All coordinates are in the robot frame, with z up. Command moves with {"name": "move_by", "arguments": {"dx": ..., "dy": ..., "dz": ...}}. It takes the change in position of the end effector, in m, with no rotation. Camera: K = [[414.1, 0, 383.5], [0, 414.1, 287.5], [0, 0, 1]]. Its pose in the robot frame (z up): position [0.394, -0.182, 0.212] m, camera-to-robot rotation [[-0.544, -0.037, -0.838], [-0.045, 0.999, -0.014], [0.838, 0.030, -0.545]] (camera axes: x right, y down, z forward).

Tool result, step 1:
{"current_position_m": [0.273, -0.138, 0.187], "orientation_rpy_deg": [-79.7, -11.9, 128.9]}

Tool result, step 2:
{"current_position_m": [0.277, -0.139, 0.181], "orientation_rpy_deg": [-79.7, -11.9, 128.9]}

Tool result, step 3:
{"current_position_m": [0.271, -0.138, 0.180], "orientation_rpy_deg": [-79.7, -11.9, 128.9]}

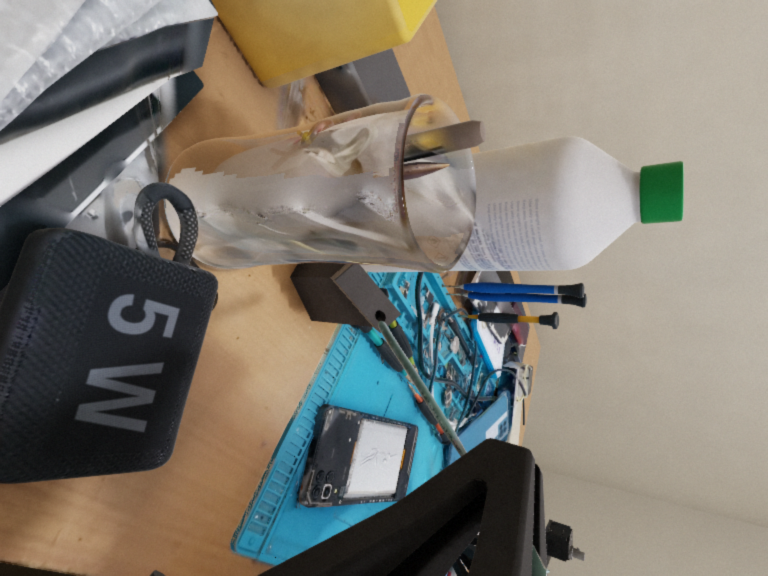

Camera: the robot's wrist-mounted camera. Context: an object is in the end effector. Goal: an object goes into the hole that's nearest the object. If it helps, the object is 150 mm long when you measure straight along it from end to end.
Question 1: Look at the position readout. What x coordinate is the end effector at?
0.271
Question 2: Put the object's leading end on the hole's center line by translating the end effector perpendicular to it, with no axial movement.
{"name": "move_by", "arguments": {"dx": -0.004, "dy": 0.000, "dz": 0.004}}
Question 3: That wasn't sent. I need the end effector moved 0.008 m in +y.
{"name": "move_by", "arguments": {"dx": 0.000, "dy": 0.008, "dz": 0.000}}
